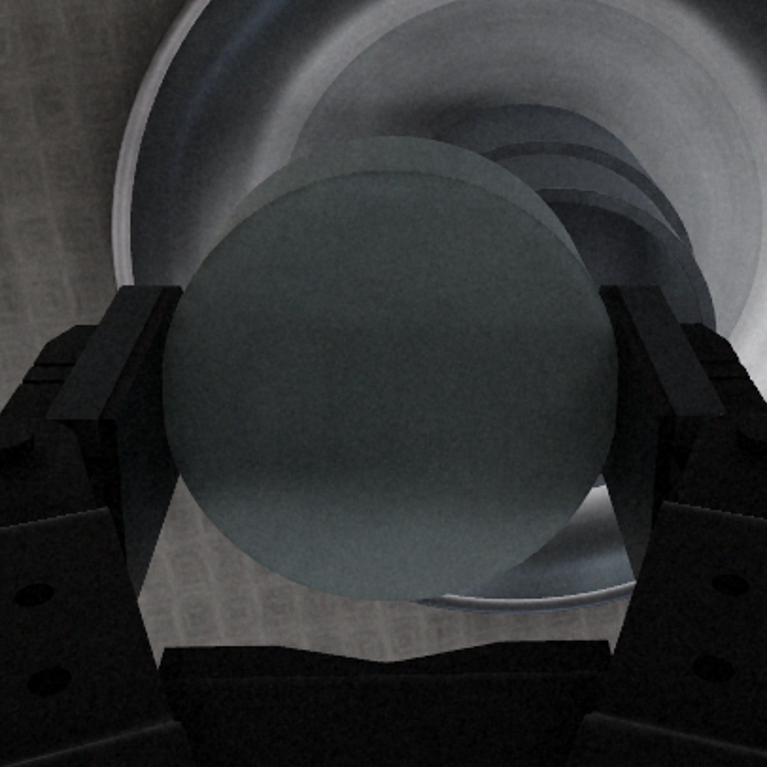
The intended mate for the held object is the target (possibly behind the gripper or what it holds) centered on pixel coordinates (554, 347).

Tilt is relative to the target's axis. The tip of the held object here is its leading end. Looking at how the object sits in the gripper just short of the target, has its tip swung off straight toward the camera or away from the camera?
Its tip has swung 2° away from the camera.

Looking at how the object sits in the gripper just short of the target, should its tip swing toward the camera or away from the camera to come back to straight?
Its tip should swing 2° toward the camera.

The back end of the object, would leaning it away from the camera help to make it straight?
Yes

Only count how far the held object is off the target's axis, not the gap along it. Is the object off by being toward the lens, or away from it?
Toward the lens, 8.5 mm.

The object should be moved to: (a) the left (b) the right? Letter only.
b

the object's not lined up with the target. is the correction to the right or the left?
to the right

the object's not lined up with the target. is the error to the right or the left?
to the left
